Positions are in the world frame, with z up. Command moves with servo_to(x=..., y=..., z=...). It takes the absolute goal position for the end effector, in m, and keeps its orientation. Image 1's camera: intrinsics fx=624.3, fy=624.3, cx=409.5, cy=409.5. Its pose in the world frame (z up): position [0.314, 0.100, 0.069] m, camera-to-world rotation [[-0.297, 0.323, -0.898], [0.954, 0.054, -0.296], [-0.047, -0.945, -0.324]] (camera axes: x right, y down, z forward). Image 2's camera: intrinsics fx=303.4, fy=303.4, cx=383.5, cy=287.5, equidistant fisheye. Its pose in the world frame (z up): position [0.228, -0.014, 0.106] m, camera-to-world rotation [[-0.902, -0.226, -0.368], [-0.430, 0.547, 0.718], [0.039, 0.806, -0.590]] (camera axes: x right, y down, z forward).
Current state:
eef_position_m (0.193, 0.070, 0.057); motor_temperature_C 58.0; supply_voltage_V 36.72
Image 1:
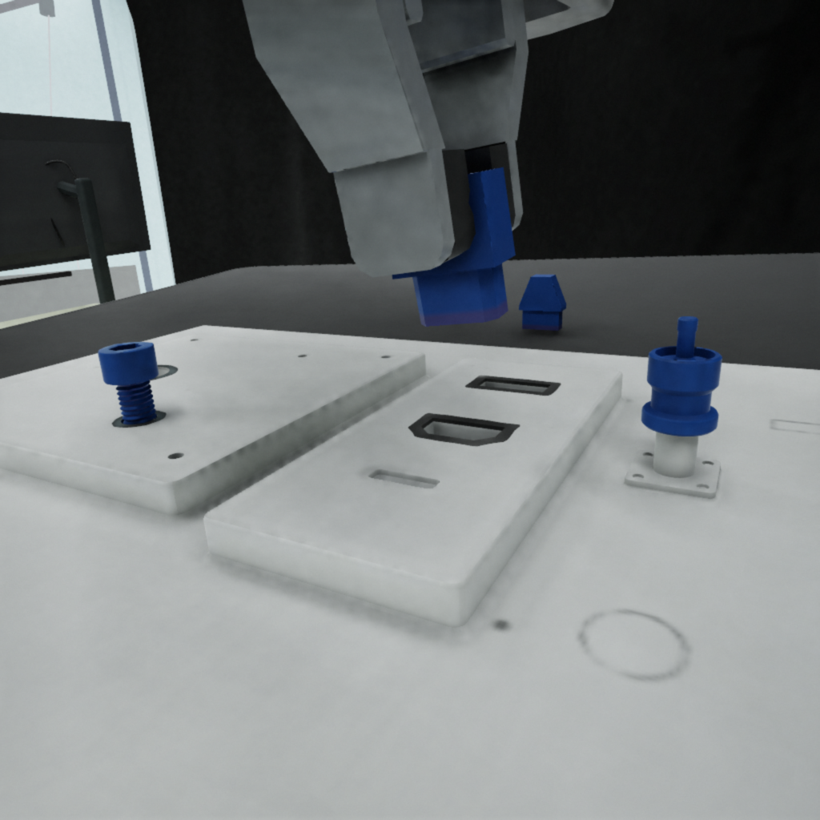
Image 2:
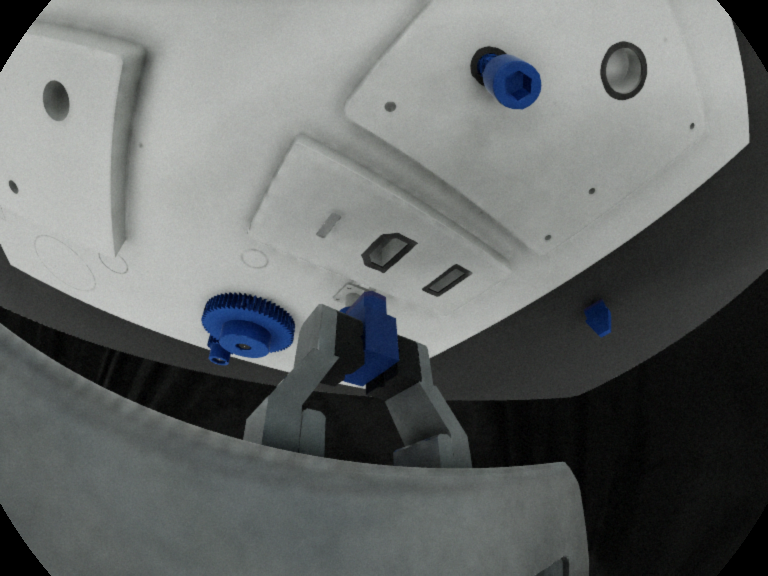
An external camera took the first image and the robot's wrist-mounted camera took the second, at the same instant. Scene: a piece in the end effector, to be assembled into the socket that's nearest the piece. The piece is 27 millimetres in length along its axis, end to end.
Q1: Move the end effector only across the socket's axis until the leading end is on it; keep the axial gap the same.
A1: servo_to(x=0.184, y=0.067, z=0.057)
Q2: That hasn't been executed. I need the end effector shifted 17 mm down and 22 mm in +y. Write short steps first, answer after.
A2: Now at (0.193, 0.070, 0.057)
Move by (0.000, 0.022, -0.017)
x: 0.193 + 0.000 = 0.193
y: 0.070 + 0.022 = 0.092
z: 0.057 - 0.017 = 0.040
Final answer: servo_to(x=0.193, y=0.092, z=0.040)
